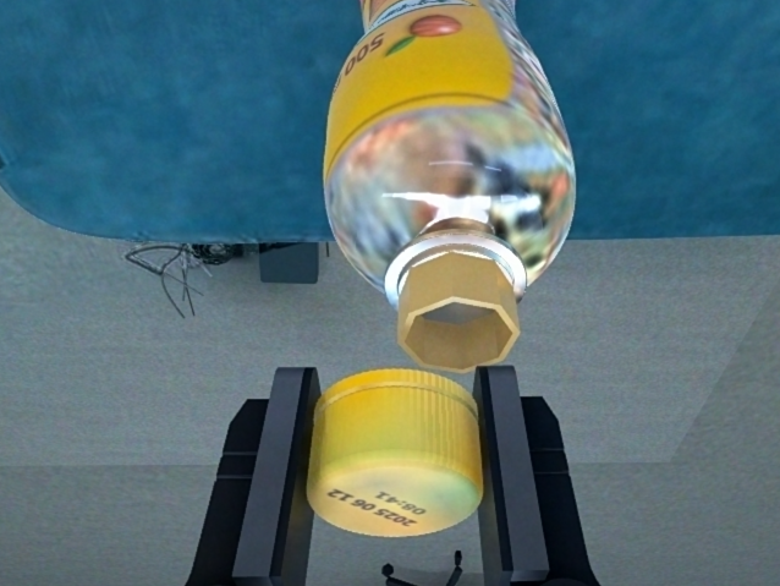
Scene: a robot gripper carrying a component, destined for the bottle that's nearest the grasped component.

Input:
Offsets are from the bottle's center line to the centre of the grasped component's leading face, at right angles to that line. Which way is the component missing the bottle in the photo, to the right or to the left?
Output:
It's missing it to the left.
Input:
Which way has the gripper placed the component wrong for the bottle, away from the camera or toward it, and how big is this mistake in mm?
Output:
Away from the camera, 1.9 mm.
